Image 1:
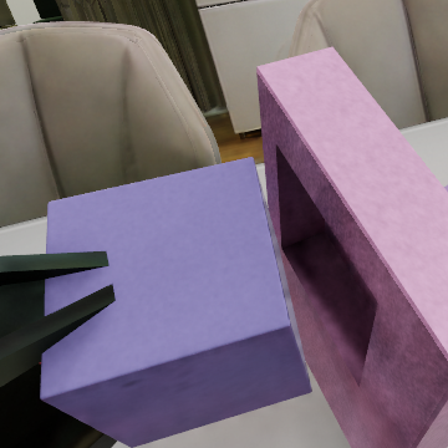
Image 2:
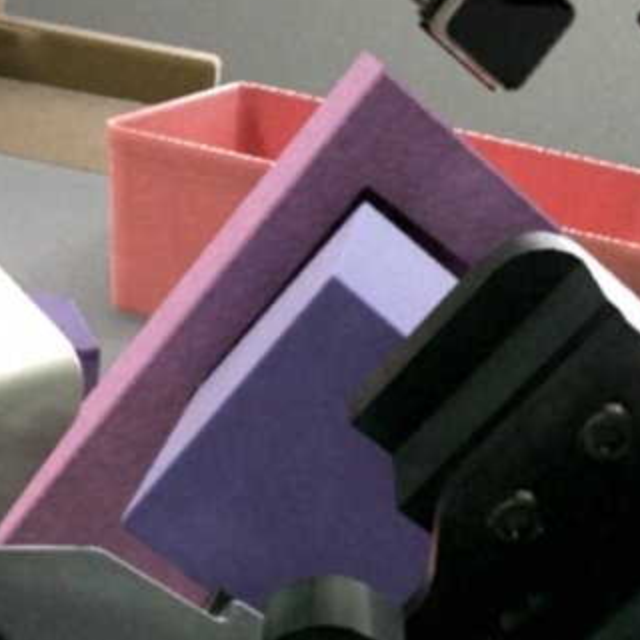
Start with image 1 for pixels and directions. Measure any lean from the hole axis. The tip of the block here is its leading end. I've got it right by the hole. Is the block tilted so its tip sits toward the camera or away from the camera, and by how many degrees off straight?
Tip toward the camera, 12°

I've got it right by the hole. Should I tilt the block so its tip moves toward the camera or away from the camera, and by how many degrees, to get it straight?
Tip away from the camera, 12°

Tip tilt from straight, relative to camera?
12° toward the camera.

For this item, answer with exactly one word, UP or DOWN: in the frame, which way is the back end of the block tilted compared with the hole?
UP

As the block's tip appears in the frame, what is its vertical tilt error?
Tip tilted down

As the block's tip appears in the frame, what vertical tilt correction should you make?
Tip tilted up

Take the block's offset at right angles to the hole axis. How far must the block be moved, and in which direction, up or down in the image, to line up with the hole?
2 mm down

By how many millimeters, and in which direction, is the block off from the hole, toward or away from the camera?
2 mm away from the camera
